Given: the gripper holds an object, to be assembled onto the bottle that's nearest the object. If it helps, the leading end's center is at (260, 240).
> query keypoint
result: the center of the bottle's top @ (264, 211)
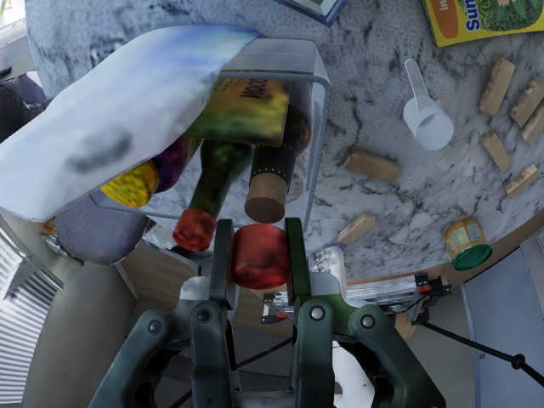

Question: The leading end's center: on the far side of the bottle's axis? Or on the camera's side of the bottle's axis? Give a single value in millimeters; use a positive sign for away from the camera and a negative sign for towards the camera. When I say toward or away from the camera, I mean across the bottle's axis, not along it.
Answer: 0.1

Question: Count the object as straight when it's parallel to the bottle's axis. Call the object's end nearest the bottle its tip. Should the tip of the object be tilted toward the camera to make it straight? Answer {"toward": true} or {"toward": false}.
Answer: {"toward": true}

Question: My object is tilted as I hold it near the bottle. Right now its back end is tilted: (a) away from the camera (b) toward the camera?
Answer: b

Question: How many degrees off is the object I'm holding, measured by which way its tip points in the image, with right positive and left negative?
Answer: -9°

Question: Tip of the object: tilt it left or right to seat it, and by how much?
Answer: Right by 9°

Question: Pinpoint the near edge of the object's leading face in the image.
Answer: (263, 222)

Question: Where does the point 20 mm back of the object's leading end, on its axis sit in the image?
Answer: (260, 278)

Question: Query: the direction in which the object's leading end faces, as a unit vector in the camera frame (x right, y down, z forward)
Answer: [-0.04, -0.73, 0.69]

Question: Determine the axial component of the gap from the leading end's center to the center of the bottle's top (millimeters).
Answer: 17.6 mm

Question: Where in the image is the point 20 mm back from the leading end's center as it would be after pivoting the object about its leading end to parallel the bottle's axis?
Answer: (253, 278)

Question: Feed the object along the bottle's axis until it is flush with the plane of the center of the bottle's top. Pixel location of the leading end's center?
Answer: (265, 211)
